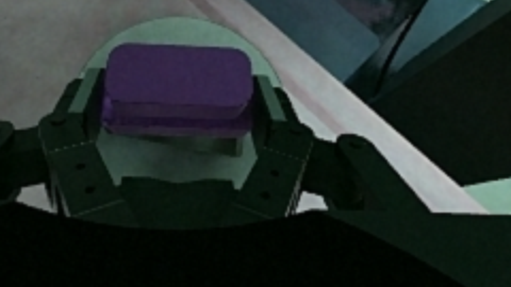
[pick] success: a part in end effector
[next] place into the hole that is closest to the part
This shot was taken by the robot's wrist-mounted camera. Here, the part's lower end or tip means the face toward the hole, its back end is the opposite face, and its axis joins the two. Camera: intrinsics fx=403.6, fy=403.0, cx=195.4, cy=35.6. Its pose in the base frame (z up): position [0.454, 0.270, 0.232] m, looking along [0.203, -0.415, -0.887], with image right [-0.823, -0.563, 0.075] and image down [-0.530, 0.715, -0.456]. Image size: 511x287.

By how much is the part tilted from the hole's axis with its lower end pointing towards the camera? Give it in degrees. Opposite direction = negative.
-2
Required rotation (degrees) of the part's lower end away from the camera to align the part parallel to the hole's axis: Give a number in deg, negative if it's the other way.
-2
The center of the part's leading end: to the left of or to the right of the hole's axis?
left
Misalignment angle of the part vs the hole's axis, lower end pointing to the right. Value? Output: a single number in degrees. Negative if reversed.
0
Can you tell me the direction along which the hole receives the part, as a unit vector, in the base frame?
[0.00, 0.00, -1.00]
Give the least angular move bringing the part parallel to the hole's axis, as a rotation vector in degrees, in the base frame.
[2, 1, 0]
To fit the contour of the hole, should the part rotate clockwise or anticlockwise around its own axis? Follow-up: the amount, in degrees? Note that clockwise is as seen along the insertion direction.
8° clockwise
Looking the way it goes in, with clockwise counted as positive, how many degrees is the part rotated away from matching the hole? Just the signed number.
-8
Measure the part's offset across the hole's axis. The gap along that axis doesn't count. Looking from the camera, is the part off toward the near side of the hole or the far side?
Far side
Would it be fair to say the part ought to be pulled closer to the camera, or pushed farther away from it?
pulled
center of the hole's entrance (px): [180, 112]
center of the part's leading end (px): [177, 102]
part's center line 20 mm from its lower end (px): [178, 88]
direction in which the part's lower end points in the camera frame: [-0.07, 0.43, 0.90]
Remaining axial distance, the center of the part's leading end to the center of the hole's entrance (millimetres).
Unclear at this size: about 0 to 18 mm. A closer look would help.
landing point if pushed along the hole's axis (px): [176, 108]
